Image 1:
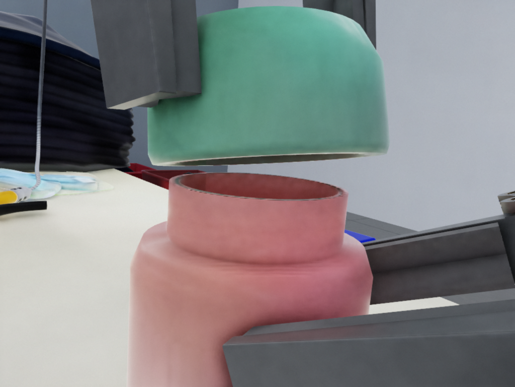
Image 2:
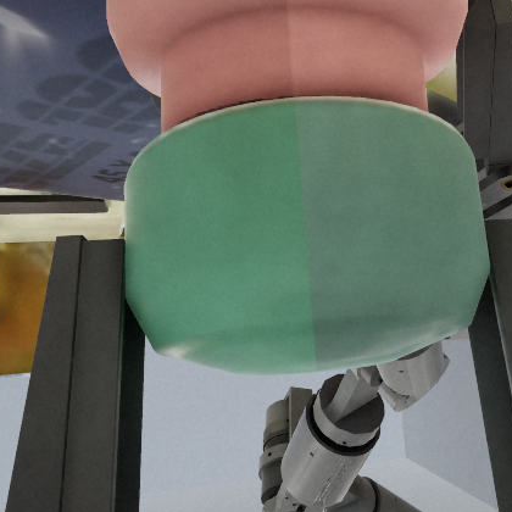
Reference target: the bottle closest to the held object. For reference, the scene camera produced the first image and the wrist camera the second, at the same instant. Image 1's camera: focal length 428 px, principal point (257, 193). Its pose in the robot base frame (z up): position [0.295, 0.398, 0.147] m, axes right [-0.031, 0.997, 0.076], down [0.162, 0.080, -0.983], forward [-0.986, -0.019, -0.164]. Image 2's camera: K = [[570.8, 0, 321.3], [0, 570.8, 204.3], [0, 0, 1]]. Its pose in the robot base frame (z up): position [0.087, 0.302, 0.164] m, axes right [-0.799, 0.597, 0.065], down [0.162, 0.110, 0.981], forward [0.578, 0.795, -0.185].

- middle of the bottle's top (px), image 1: (259, 184)
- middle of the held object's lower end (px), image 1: (270, 160)
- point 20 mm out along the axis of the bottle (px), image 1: (264, 120)
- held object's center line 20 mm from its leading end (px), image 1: (267, 94)
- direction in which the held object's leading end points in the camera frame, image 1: [0.05, 1.00, 0.04]
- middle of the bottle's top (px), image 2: (297, 141)
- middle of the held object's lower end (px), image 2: (301, 179)
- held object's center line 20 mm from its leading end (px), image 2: (308, 267)
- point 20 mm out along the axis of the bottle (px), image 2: (302, 231)
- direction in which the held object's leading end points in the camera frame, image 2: [-0.08, -0.93, 0.35]
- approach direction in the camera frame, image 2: [-0.06, -0.98, 0.18]
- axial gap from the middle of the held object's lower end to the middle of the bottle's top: 8 mm
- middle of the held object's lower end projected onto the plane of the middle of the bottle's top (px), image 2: (299, 145)
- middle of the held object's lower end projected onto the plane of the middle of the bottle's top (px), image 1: (268, 185)

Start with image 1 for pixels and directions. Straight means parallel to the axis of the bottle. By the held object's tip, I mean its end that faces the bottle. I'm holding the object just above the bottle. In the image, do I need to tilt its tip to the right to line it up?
No

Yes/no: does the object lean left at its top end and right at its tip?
yes

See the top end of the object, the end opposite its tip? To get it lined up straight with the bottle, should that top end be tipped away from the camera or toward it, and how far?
Toward the camera, 7 degrees.

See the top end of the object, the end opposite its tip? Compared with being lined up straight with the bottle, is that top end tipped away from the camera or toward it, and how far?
Away from the camera, 7 degrees.

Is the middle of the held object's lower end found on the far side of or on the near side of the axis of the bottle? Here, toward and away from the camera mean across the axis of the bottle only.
near side

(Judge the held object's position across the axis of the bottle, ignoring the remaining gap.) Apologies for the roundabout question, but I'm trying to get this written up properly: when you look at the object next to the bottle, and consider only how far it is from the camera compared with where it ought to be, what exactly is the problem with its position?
It's too close to the camera

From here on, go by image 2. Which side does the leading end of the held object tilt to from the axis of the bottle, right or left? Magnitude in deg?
1 deg left
